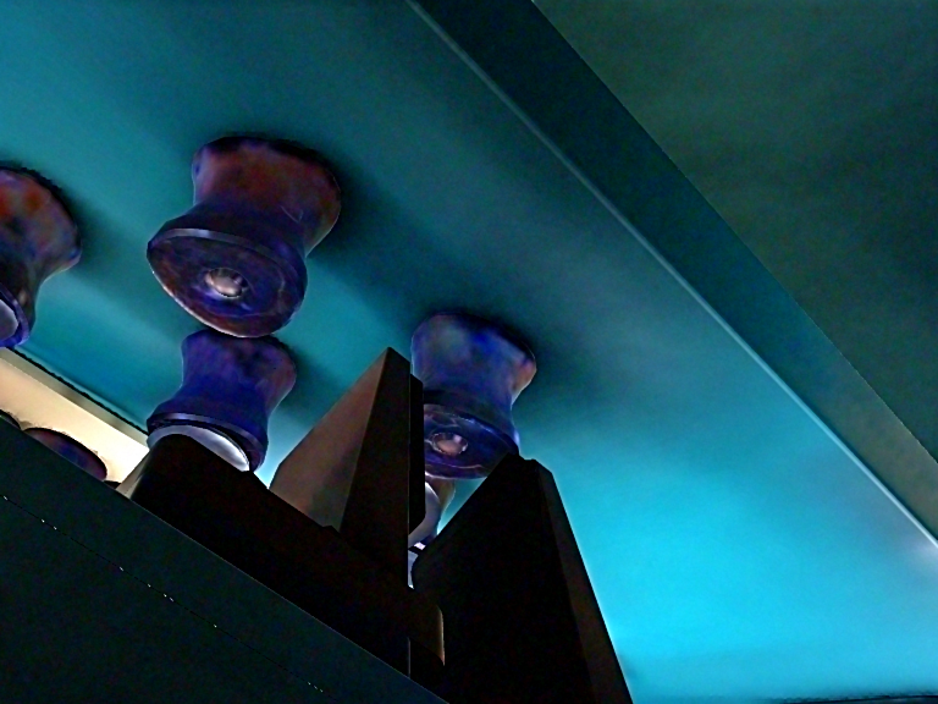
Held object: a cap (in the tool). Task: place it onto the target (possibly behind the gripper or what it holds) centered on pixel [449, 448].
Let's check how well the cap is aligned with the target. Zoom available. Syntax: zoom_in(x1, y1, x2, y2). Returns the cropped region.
zoom_in(200, 260, 560, 620)
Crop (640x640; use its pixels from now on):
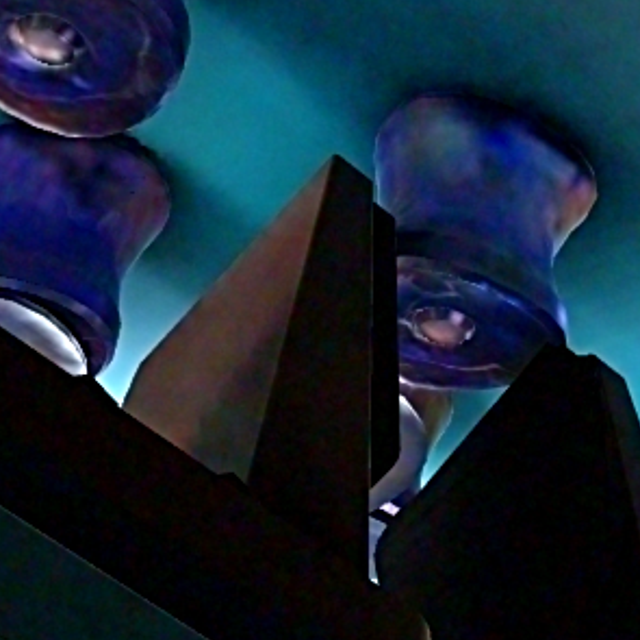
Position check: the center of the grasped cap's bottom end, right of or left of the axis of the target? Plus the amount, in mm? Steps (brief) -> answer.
Leading end at [316, 436], target at [442, 334]
Gap along the axis ≈ 13.7 mm
Pushed straight on, it lands at [350, 312]
Its miss has a component of 95.1 px left
Scale that way ≈ 10.3 px/mm
Offset = 95.1 / 10.3 = 9.2 mm
=> 9.2 mm left
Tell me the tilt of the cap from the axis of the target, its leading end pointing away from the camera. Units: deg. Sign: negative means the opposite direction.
18
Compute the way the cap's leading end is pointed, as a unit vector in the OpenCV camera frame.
[0.12, -0.55, 0.83]
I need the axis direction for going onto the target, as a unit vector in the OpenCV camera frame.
[0.18, -0.78, 0.60]
